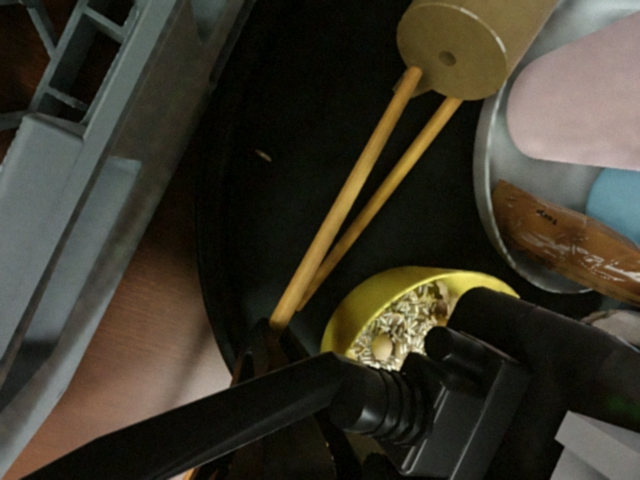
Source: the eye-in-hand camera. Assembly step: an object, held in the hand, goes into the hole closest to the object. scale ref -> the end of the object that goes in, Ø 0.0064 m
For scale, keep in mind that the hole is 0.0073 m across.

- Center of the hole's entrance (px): (447, 58)
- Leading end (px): (417, 69)
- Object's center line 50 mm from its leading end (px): (356, 180)
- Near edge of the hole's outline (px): (451, 53)
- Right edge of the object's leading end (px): (423, 72)
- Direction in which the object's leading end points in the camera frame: [0.48, -0.87, -0.10]
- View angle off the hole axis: 56 degrees
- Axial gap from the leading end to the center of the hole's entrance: 7 mm
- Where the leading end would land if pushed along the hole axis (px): (426, 55)
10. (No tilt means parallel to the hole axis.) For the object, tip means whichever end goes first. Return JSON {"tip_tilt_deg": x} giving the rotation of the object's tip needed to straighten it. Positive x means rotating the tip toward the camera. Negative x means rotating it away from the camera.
{"tip_tilt_deg": -6}
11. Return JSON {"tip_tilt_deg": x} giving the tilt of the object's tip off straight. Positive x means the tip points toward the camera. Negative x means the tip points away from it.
{"tip_tilt_deg": 6}
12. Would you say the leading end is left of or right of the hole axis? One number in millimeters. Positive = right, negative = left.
-8
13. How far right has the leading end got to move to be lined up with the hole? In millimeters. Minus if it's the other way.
+8
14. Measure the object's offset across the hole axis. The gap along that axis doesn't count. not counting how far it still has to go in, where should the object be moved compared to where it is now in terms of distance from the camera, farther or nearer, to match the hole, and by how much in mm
nearer, 5 mm
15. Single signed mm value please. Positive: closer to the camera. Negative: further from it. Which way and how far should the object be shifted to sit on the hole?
5
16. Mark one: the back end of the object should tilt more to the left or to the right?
left
